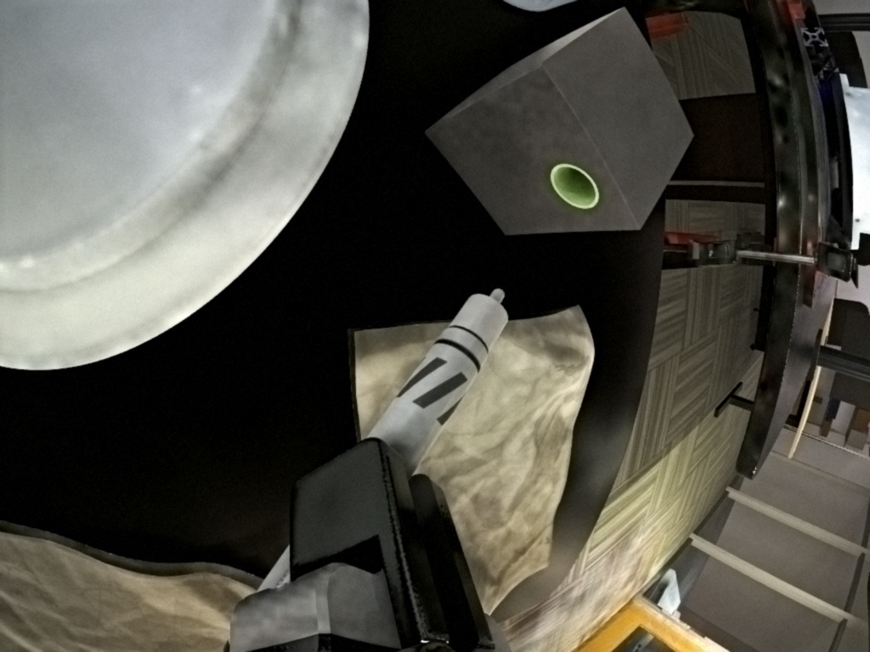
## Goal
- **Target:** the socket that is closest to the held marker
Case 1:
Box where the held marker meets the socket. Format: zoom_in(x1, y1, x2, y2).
zoom_in(330, 130, 710, 510)
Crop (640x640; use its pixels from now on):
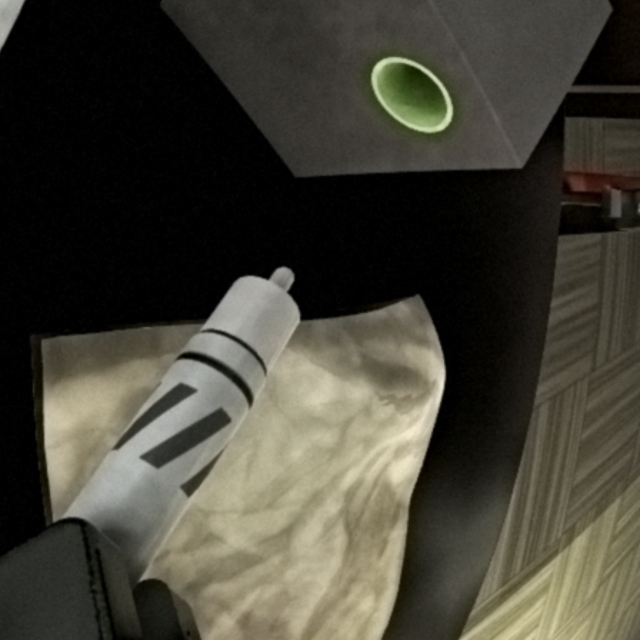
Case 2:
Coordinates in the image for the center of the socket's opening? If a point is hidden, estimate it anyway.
[411, 95]
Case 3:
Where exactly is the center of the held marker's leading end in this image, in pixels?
[288, 270]
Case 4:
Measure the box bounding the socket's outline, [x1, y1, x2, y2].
[376, 62, 447, 127]
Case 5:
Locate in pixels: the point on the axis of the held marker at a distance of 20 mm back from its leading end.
[222, 370]
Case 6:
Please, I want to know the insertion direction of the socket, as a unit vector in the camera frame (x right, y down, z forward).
[0.64, -0.74, 0.20]
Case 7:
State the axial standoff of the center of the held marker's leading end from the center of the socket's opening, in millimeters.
31.1
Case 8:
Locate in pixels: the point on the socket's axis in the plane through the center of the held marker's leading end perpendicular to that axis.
[296, 234]
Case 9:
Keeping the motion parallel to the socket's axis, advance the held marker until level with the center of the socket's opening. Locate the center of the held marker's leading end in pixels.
[394, 140]
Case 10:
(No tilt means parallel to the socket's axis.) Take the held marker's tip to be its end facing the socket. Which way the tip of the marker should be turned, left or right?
It should be turned to the right.
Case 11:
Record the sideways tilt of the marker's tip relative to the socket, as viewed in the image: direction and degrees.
Left, 5°
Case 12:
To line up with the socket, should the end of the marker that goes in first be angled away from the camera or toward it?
toward
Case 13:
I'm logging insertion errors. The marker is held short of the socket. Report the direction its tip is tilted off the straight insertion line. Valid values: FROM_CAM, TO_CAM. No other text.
FROM_CAM
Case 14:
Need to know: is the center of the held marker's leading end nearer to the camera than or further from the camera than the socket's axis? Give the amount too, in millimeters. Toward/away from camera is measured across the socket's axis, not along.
12.1 mm further
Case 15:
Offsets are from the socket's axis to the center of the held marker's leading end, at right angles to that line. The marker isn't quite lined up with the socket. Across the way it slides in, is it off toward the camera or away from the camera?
away
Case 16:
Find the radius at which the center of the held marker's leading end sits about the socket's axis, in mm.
12.3
